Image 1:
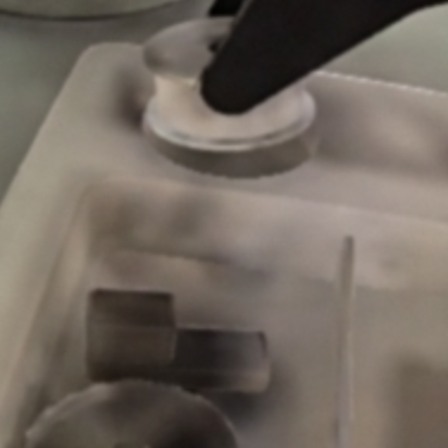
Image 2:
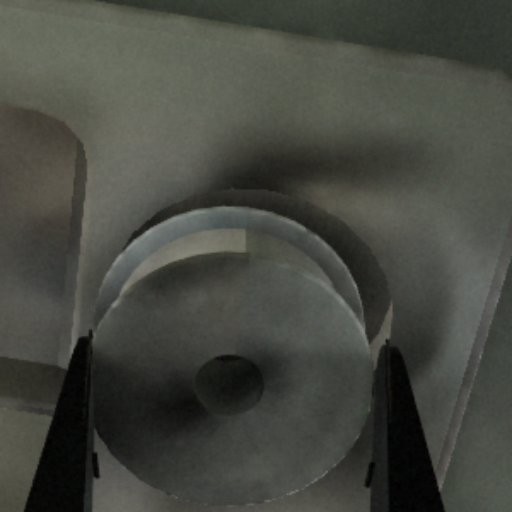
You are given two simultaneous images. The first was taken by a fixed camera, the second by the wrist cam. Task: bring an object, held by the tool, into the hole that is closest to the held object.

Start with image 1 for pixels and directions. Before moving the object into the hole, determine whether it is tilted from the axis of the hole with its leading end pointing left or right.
right

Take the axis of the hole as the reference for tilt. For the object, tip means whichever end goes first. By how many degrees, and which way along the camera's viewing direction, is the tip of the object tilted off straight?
5° toward the camera

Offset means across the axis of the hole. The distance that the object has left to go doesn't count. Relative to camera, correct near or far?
Far

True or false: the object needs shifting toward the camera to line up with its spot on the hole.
False
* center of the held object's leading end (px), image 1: [230, 111]
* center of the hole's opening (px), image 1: [230, 126]
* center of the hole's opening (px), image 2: [248, 314]
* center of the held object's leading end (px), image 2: [227, 330]
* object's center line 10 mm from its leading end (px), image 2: [229, 383]
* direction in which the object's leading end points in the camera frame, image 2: [0.01, -0.50, 0.86]
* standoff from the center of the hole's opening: 3.6 mm
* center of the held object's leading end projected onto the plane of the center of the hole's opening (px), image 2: [231, 309]
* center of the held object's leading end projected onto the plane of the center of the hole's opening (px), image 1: [228, 131]
